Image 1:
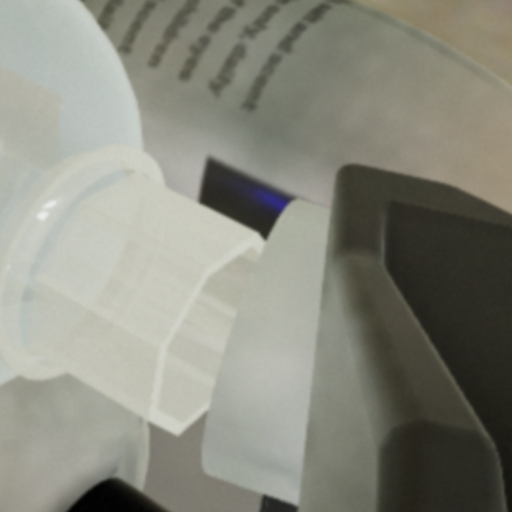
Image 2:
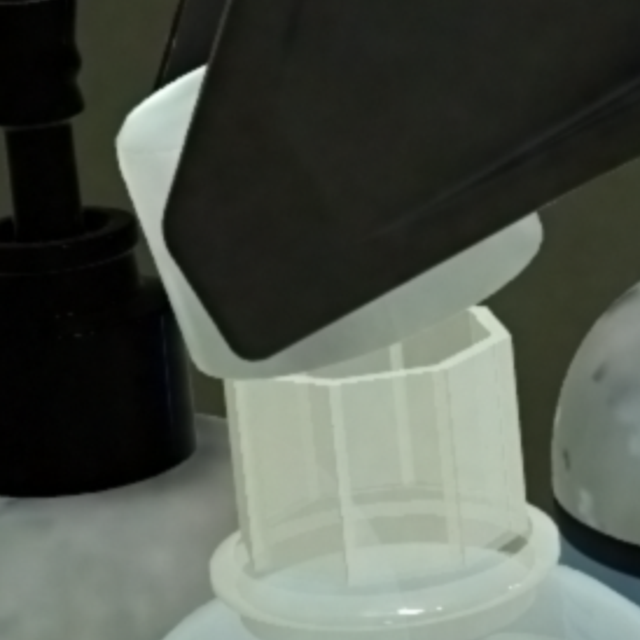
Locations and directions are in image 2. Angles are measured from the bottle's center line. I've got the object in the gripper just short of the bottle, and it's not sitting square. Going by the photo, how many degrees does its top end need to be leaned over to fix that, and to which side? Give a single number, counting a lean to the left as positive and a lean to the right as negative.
-14.7°
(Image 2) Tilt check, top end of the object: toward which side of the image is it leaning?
Left
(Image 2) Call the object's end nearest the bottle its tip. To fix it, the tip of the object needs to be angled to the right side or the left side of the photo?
It needs to be angled to the left side.
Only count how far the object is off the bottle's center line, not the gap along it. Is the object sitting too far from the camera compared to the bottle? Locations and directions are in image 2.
No
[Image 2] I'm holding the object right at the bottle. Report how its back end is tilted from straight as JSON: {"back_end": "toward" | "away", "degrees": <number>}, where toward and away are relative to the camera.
{"back_end": "toward", "degrees": 2.1}
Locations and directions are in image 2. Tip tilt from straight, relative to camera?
2.1° away from the camera.
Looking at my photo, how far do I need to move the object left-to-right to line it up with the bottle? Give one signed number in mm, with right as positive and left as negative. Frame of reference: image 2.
-0.7 mm
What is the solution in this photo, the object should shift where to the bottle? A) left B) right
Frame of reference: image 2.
A
